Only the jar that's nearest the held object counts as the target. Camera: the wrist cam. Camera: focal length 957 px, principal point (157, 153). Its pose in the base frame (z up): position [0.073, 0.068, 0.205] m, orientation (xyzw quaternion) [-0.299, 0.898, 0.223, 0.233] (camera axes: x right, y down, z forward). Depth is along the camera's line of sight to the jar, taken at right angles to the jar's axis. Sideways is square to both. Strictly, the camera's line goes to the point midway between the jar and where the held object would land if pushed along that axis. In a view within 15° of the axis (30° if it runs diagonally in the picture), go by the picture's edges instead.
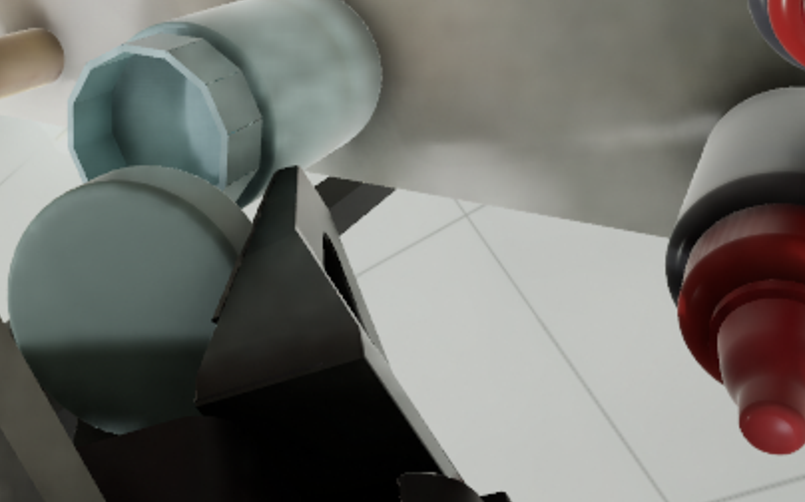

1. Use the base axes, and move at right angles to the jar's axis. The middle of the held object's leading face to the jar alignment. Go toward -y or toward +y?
-y

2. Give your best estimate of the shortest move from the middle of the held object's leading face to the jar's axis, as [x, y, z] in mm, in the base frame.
[20.7, -10.6, 0.0]

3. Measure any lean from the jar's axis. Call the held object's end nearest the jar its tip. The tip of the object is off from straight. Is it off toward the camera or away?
away

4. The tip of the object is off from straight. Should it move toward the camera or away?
toward

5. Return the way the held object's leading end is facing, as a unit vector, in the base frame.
[0.13, 0.24, -0.96]

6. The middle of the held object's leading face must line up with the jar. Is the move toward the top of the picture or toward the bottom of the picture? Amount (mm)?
23.2 mm up

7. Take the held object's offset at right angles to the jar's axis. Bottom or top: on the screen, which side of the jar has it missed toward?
bottom

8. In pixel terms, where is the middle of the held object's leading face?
(157, 284)

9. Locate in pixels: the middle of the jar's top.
(142, 142)

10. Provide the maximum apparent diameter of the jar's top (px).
195

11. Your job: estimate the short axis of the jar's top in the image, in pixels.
153

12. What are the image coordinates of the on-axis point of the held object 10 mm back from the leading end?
(136, 302)

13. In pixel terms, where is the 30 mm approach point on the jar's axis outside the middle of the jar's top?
(35, 190)

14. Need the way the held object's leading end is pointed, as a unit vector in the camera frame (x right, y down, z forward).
[0.34, -0.16, 0.93]

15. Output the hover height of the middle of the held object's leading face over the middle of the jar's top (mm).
13.5

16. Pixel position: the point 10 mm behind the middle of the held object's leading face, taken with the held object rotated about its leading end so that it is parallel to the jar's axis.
(123, 306)

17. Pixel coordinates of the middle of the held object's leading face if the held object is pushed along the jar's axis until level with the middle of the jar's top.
(198, 256)
